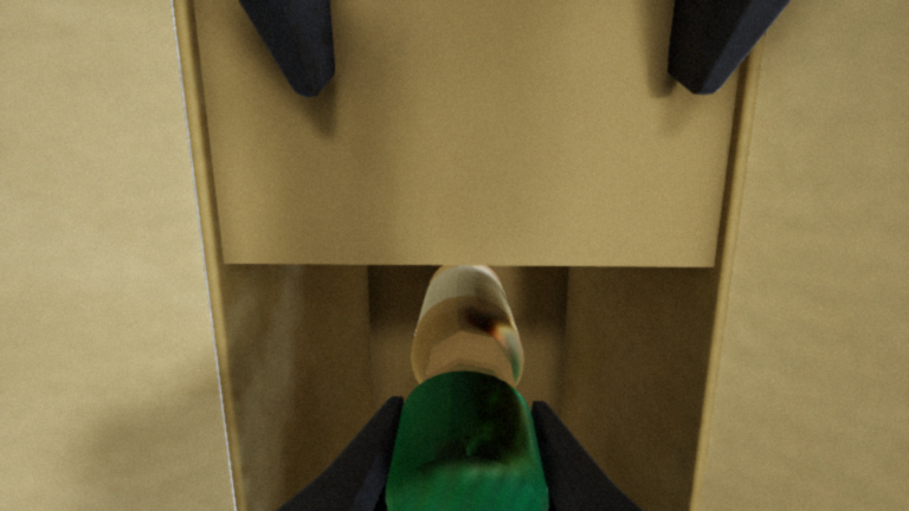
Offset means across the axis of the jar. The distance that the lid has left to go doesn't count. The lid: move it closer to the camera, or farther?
Farther
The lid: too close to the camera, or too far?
Too close
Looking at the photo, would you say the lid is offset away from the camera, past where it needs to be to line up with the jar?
No
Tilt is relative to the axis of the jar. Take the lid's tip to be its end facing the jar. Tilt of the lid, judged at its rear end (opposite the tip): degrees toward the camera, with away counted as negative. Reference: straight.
-8°
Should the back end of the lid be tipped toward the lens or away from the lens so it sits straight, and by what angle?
Toward the lens, 8°
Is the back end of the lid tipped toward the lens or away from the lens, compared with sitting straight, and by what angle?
Away from the lens, 8°
